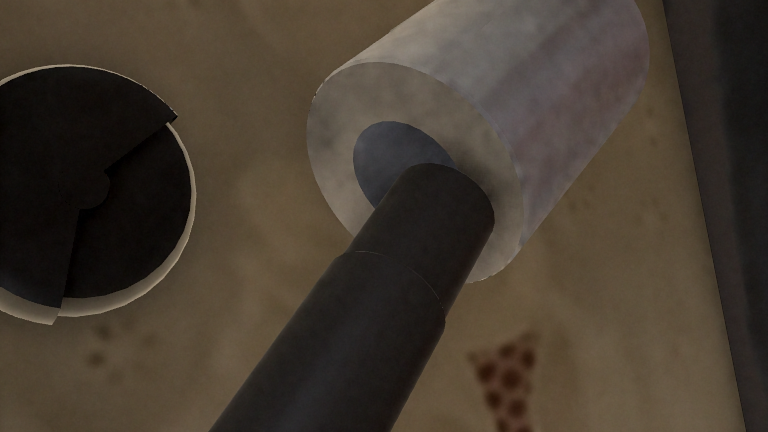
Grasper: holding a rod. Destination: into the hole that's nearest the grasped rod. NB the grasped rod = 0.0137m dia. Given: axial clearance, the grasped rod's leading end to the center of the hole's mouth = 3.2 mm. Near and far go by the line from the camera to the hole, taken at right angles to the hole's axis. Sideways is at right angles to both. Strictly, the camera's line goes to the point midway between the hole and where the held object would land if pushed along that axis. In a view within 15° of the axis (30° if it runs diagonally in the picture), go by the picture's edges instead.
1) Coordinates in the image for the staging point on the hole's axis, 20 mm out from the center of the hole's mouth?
(309, 272)

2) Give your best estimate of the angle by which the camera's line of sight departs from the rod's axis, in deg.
45.9 deg

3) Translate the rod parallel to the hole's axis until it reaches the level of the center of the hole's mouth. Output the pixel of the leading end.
(458, 190)

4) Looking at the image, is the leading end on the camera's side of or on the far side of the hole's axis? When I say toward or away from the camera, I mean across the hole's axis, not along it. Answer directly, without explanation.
Camera's side

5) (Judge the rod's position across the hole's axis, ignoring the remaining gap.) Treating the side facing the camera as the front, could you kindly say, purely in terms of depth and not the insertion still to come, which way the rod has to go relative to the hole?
Toward the back

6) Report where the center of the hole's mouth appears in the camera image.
(407, 180)

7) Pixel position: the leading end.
(445, 204)

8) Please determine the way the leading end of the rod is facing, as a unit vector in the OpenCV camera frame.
[0.43, -0.62, 0.66]

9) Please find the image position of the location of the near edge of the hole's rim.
(441, 145)

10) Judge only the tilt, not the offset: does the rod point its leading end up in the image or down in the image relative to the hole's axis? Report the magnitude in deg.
Up, 8.5 deg

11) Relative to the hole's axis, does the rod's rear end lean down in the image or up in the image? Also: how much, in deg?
Down, 8.5 deg

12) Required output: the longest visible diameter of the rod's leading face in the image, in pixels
108 px

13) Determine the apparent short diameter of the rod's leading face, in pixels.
75 px

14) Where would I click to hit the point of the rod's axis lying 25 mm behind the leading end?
(346, 361)

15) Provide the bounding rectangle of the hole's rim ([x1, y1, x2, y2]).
[353, 121, 465, 236]

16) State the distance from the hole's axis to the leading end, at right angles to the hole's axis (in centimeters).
0.7 cm

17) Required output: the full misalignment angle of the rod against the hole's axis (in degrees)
8.5 deg
